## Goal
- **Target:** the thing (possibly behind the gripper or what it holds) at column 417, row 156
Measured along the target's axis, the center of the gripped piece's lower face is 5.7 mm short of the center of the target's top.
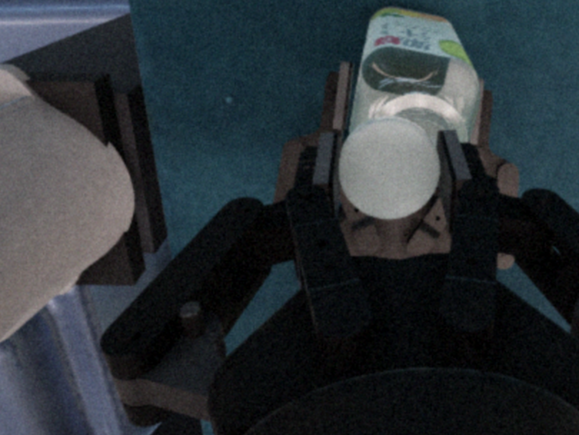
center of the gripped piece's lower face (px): (388, 164)
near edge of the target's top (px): (417, 118)
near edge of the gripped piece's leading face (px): (386, 115)
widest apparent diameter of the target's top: 80 px
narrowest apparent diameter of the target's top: 71 px

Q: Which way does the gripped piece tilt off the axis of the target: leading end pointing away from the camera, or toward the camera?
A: away

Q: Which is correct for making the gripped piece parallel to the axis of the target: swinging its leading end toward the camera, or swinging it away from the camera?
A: toward

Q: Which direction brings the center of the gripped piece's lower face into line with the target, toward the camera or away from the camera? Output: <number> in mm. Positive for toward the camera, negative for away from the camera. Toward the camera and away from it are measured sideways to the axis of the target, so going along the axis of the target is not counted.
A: 0.6

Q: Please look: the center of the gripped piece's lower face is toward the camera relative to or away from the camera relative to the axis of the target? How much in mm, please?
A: 0.6 mm away

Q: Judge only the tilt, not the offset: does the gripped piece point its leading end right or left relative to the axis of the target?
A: left

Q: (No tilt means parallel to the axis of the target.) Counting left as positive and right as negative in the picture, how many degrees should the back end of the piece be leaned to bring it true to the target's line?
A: 3°

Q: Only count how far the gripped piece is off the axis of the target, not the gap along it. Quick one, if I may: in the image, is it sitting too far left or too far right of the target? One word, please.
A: left

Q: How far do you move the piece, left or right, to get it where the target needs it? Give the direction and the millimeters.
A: 11.9 mm right
